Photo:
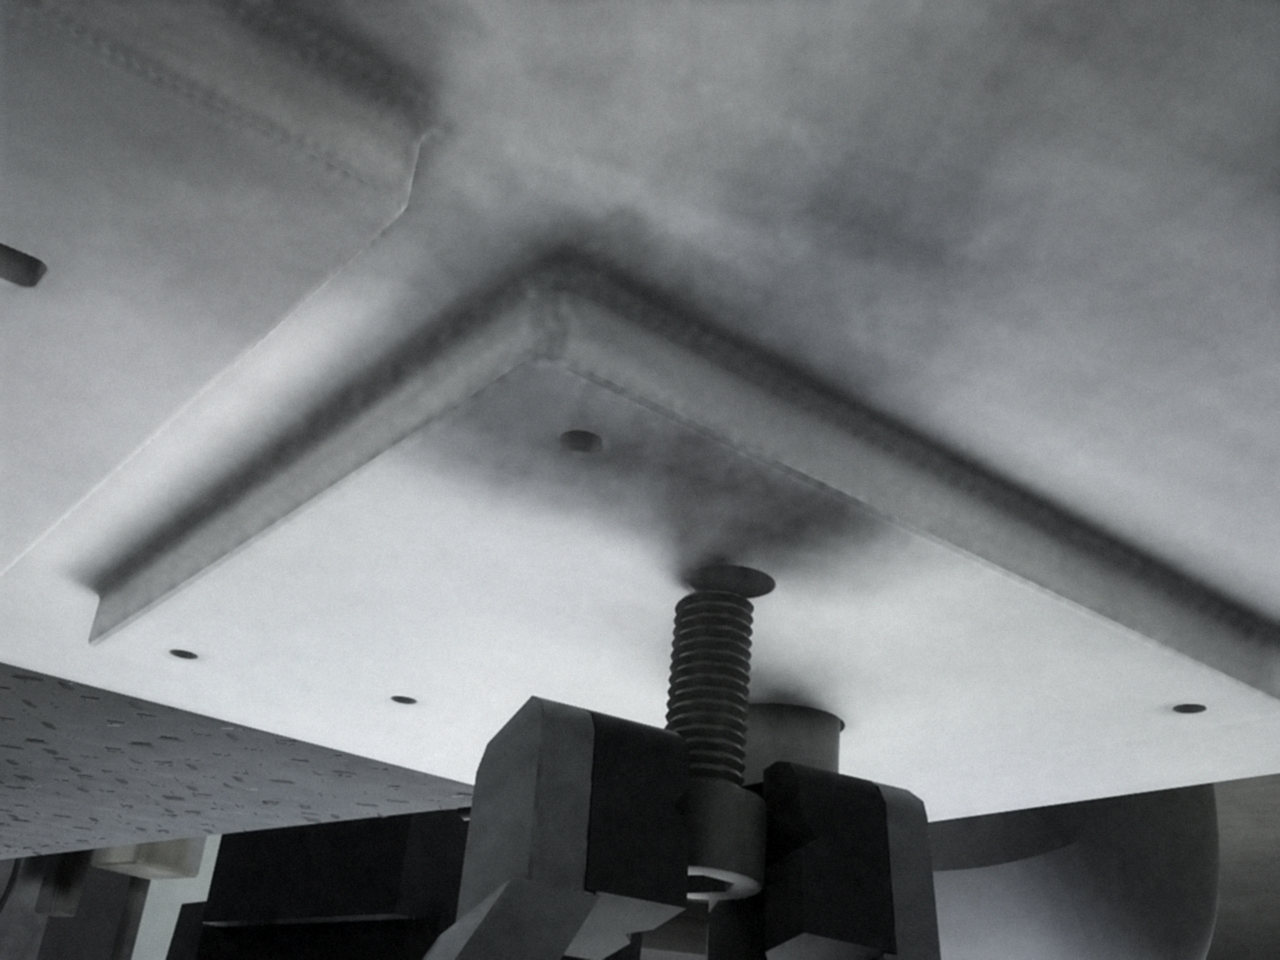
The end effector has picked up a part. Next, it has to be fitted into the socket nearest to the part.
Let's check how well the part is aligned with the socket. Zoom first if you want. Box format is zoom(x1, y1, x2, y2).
zoom(530, 520, 970, 960)
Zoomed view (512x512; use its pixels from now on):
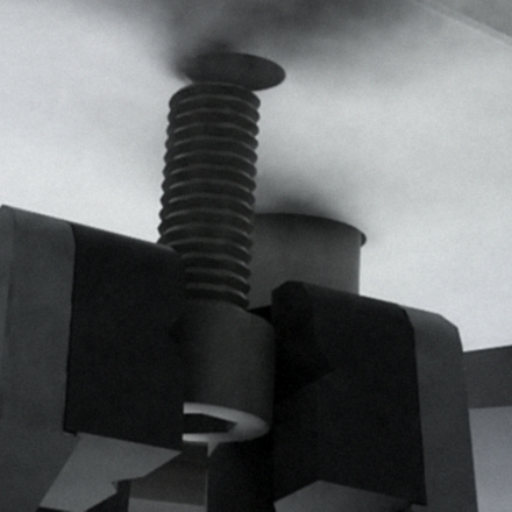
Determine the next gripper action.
Swing the part's tail end 4 degrees away from the camera, pivoting on its leading end. Move the part 2 mm right and 2 mm toward the camera. Then slide it straight in.
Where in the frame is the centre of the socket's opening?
(234, 73)
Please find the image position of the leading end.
(214, 99)
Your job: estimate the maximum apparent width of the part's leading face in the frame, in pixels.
91 px
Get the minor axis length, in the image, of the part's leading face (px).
38 px
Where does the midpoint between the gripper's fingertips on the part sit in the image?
(199, 271)
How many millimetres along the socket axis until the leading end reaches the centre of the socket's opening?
2 mm
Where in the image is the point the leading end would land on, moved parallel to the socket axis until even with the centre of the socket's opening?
(216, 79)
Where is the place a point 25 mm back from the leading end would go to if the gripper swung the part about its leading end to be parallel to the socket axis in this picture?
(193, 384)
